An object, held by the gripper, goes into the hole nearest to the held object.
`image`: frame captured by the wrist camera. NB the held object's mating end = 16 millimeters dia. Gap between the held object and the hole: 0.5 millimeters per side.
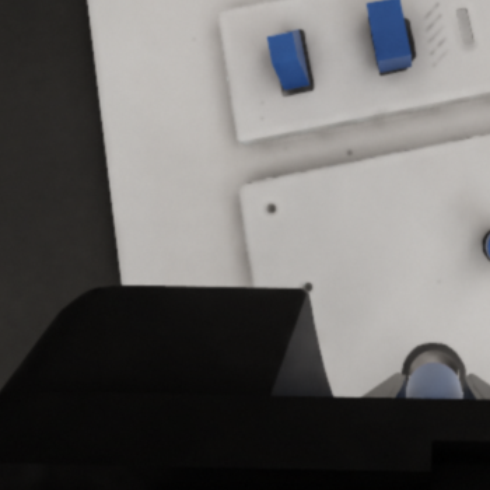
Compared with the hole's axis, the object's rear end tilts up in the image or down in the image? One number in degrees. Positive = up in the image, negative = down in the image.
1
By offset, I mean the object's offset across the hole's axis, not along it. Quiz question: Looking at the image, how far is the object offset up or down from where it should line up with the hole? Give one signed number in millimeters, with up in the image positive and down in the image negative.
+3.0 mm
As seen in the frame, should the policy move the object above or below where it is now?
Below
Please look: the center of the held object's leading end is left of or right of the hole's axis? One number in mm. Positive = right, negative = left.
-0.6
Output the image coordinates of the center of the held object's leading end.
[433, 390]
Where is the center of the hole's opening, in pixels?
[433, 376]
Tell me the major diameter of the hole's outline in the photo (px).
54
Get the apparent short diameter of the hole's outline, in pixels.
50
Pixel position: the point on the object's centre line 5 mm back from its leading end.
[434, 395]
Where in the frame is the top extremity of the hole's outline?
[433, 350]
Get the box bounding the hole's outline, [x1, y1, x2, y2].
[408, 350, 459, 403]
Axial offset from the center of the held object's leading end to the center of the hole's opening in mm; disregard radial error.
Hard to tell when looking along the axis: roughly 13 to 37 mm. A look from the side would help.
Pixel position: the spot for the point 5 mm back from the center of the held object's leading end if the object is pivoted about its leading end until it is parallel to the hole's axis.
[434, 395]
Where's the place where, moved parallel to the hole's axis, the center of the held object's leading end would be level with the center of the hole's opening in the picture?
[432, 367]
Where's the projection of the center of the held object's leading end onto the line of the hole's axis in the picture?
[435, 402]
